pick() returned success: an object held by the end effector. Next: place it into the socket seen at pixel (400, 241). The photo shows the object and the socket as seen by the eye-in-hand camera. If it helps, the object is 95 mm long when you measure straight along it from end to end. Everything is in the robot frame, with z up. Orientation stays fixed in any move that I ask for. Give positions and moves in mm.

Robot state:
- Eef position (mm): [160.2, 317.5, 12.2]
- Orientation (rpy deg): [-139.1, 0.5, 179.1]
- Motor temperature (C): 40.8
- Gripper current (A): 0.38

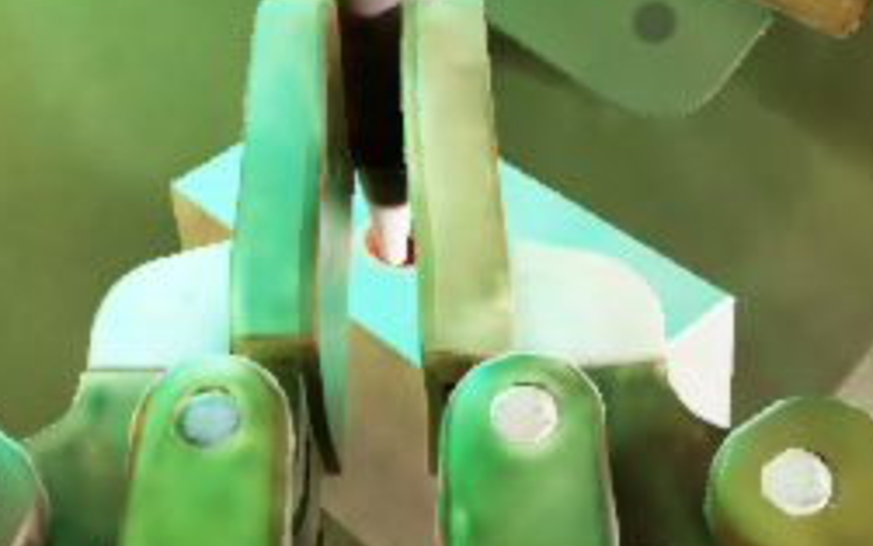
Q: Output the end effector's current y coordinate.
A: 317.5 mm
